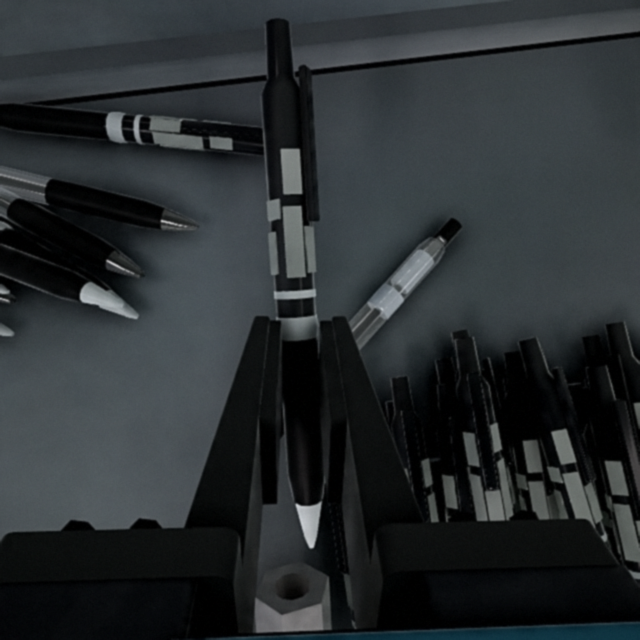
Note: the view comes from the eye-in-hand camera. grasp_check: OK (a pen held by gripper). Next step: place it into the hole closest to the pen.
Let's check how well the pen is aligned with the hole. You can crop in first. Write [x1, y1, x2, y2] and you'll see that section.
[170, 370, 440, 640]
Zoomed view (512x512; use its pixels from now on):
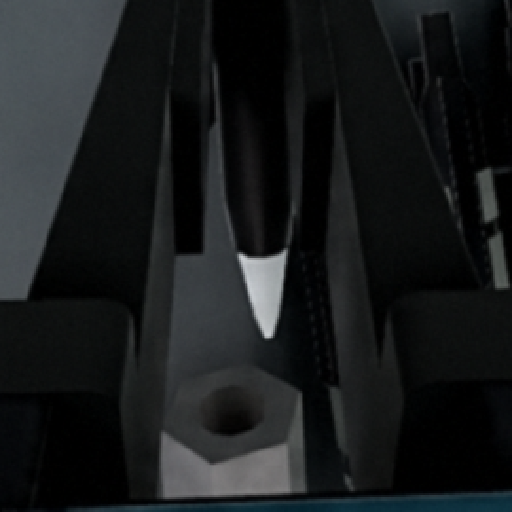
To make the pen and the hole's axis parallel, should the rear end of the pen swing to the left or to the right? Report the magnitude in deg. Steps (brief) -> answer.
Leading end at (268, 335)
30 mm back along its center line: (256, 149)
If it were straight, that would be at (257, 148)
The difference has a component of 1.8 px to the left
At about 6.69 px/mm, that's 1.8 / 6.69 = 0.3 mm
Its rear end leans asin(0.3 / 30) = 1° that way, so its leading end points to the right
So: Right, 1°
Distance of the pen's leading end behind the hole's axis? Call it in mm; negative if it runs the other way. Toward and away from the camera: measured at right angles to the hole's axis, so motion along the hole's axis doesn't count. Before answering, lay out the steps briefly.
Leading end at (268, 335), hole at (232, 409)
Gap along the axis ≈ 17.2 mm
Pushed straight in, it lands at (274, 438)
Its miss has a component of 32.5 px toward the viewer
Scale that way ≈ 4.48 px/mm
Offset = 32.5 / 4.48 = 7.3 mm
So: -7.3
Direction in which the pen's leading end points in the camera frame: [0.06, 0.99, 0.12]
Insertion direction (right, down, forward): [0.05, 0.99, 0.12]
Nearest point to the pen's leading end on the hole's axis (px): (225, 311)
